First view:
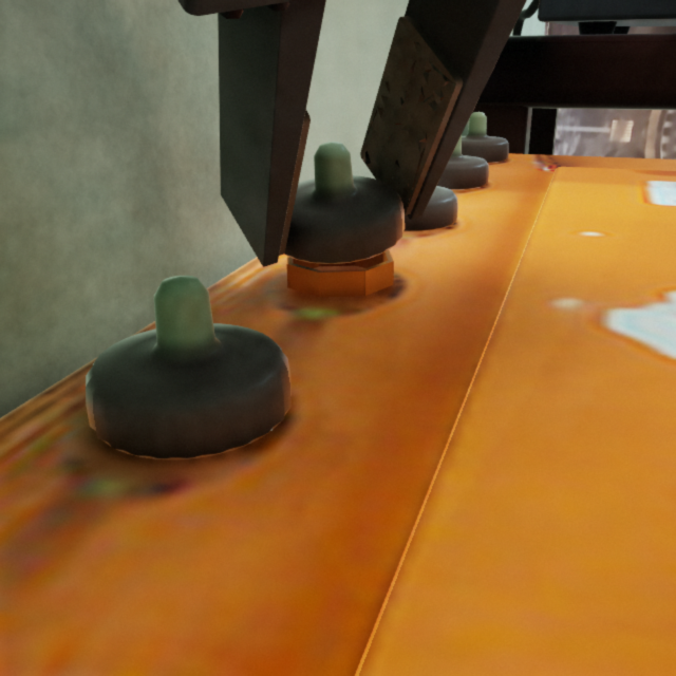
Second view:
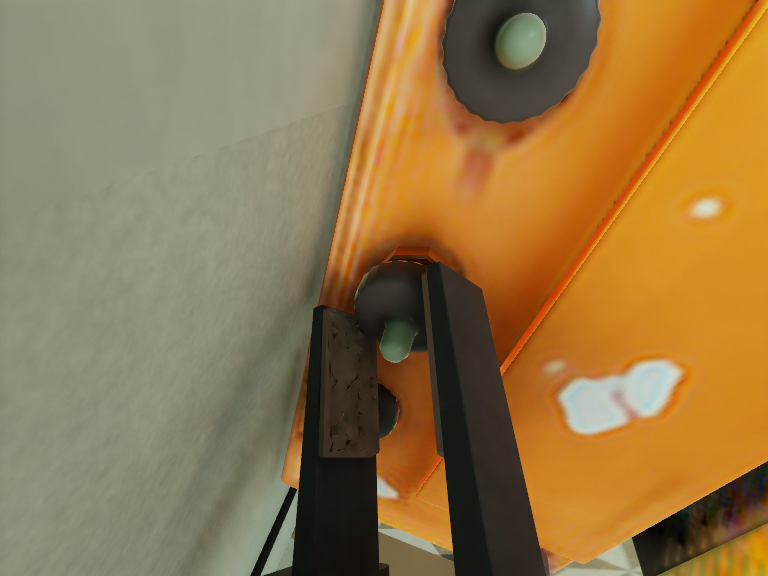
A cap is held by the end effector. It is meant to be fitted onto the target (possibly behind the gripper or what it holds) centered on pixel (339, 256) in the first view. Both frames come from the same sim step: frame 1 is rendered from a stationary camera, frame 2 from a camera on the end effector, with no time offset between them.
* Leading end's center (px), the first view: [337, 234]
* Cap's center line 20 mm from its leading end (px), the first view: [332, 162]
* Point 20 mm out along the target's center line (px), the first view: [338, 182]
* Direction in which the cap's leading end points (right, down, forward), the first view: [0.07, 0.83, 0.55]
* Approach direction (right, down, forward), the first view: [0.01, 0.92, 0.39]
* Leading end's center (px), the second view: [409, 299]
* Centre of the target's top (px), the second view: [413, 290]
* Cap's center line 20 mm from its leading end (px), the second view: [395, 344]
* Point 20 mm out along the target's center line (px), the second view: [403, 324]
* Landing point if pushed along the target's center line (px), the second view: [412, 290]
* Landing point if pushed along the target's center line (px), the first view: [338, 256]

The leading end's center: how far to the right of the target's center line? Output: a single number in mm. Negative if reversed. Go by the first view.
0

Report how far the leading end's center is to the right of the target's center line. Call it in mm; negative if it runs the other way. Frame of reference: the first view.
0

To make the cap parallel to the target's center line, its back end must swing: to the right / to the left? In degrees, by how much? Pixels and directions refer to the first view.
Right, 3°

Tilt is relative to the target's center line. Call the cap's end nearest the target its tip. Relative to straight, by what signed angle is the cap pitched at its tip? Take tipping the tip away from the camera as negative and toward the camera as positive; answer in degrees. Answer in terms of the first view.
-11°

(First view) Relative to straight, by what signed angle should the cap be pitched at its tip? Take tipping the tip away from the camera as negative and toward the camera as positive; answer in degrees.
+11°

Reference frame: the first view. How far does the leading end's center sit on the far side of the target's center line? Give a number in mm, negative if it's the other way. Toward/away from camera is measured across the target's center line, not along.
0
